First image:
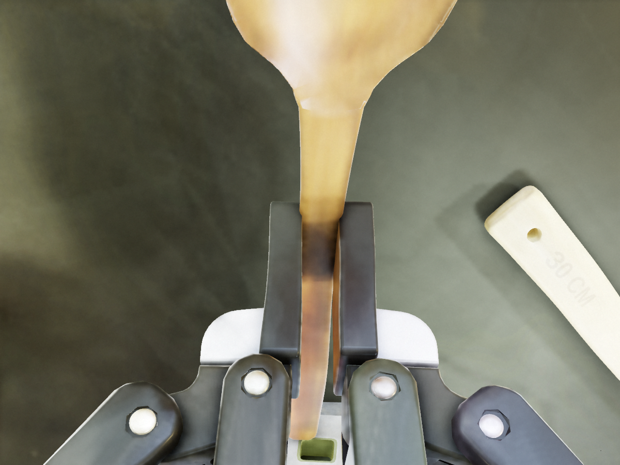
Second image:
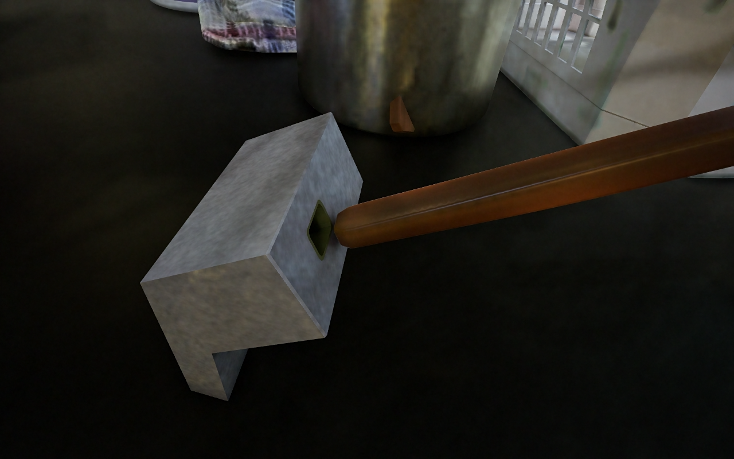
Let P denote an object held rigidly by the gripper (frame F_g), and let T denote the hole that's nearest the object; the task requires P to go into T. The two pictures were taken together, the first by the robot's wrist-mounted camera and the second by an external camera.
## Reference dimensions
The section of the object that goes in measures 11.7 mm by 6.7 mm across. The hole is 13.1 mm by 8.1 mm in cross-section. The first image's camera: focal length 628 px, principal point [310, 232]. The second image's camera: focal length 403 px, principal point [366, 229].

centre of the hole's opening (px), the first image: [317, 449]
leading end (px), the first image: [301, 433]
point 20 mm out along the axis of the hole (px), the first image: [320, 430]
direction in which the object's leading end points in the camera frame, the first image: [-0.04, 0.63, 0.78]
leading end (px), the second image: [338, 229]
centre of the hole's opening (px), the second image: [320, 229]
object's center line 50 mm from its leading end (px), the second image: [536, 186]
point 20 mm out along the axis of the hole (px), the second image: [396, 211]
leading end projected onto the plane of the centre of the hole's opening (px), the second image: [334, 230]
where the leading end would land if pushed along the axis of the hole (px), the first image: [301, 434]

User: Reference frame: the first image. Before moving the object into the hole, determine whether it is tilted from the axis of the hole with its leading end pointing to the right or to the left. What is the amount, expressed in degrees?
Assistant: 0°

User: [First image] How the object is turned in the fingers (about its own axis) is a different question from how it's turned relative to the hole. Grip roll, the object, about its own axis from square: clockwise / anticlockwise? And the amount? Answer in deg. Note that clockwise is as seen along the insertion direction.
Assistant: 0°

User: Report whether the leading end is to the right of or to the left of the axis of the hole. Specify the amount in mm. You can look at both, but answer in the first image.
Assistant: left, 7 mm

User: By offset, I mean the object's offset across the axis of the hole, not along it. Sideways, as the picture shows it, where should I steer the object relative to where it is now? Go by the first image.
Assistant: Further right

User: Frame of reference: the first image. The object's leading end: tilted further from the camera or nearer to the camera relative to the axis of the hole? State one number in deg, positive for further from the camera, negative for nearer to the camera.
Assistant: -1

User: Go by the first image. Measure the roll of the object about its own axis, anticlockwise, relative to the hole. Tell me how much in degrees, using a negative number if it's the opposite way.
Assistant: 2

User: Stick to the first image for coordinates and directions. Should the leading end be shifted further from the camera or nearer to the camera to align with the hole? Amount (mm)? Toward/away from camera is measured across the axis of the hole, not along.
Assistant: nearer, 5 mm
